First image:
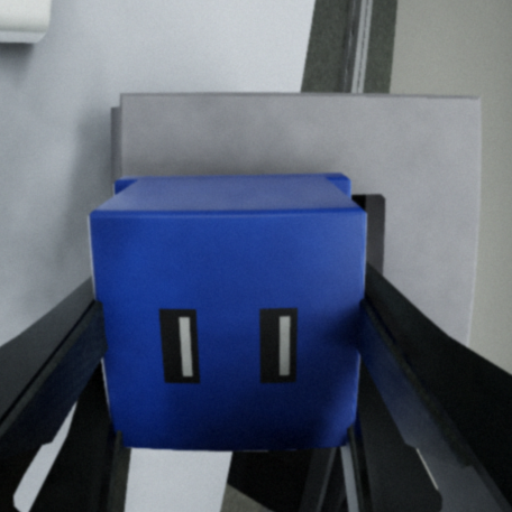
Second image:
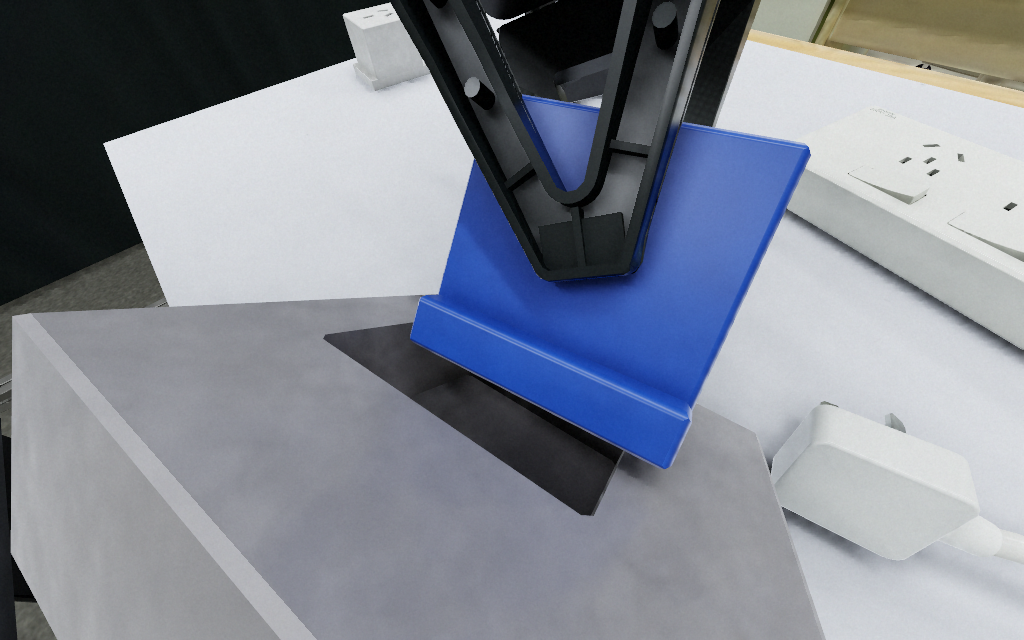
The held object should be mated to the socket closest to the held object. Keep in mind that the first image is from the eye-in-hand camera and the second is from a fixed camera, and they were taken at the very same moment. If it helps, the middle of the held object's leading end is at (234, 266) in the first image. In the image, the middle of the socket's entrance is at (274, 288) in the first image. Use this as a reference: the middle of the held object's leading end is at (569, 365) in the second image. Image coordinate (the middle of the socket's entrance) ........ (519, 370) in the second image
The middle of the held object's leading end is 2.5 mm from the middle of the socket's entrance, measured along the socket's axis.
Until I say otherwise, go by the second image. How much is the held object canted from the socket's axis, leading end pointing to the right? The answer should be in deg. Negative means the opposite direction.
3
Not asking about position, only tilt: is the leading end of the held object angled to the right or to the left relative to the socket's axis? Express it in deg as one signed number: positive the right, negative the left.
3
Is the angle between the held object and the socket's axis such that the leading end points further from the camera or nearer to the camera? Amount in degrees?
nearer, 1°
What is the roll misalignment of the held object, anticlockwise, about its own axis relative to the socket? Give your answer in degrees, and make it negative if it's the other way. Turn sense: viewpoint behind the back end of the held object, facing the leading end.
1
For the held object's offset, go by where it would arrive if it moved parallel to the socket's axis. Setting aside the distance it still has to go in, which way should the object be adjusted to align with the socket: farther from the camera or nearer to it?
Nearer
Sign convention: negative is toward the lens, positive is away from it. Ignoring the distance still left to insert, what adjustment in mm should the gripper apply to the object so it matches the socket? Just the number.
-8
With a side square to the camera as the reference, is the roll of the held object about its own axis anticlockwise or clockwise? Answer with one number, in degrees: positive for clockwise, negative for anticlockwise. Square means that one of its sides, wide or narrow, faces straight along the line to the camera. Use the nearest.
12
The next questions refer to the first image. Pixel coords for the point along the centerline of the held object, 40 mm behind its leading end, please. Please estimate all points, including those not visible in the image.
(229, 337)
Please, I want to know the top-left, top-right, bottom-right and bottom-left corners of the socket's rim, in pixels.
(162, 195), (385, 193), (376, 367), (168, 371)
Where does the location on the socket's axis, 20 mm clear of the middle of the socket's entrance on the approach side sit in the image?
(280, 315)
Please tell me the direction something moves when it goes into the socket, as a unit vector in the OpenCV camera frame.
[-0.01, 0.00, 1.00]
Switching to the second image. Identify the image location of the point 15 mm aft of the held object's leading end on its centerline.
(593, 299)
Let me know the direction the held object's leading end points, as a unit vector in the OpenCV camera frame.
[-0.29, 0.93, 0.24]
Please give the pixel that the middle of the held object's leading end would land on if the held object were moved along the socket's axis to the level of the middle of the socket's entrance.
(565, 375)
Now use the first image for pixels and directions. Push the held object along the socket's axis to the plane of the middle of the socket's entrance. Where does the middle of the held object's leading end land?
(234, 264)
